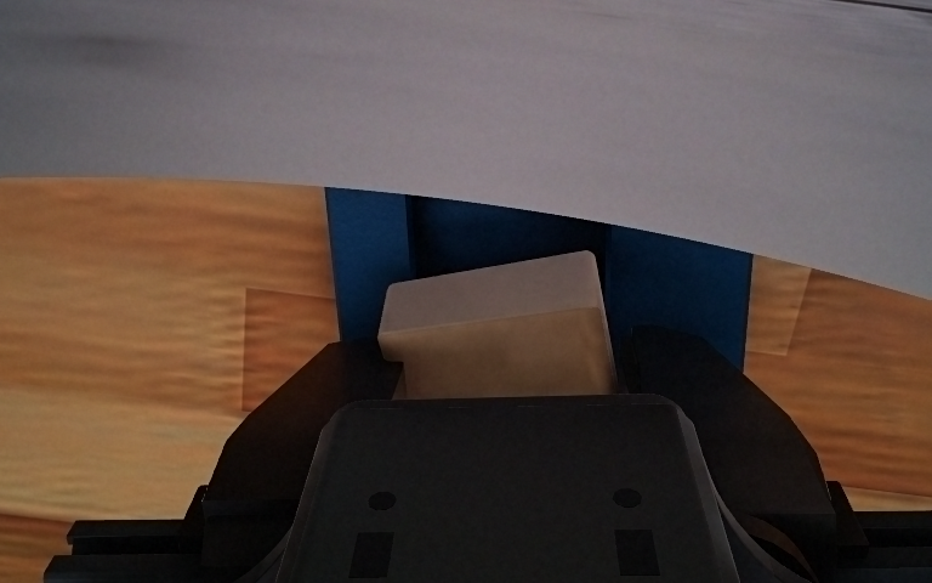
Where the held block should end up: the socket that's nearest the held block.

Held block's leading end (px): [508, 350]
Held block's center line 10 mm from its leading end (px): [508, 391]
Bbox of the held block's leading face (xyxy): [385, 246, 623, 441]
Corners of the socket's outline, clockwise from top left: [402, 151], [613, 145], [609, 334], [414, 337]
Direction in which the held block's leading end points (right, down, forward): [0.04, -0.52, 0.85]
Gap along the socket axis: 15 mm
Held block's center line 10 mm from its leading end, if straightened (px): [509, 384]
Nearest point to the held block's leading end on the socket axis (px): [510, 285]
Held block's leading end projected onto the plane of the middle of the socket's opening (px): [508, 306]
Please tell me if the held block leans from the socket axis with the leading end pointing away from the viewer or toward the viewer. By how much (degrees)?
Toward, 7°
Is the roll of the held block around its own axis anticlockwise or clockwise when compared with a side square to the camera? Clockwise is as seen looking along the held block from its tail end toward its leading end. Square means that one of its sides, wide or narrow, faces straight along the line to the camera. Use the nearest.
Anticlockwise
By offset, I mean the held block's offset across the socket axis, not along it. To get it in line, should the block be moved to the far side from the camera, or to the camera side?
To the camera side, 10 mm.
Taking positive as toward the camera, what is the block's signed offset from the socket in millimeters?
-10 mm
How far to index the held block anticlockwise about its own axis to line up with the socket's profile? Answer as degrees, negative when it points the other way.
-10
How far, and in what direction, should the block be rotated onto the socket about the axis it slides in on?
10 degrees clockwise
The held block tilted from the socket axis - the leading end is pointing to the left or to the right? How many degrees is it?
Right, 1°
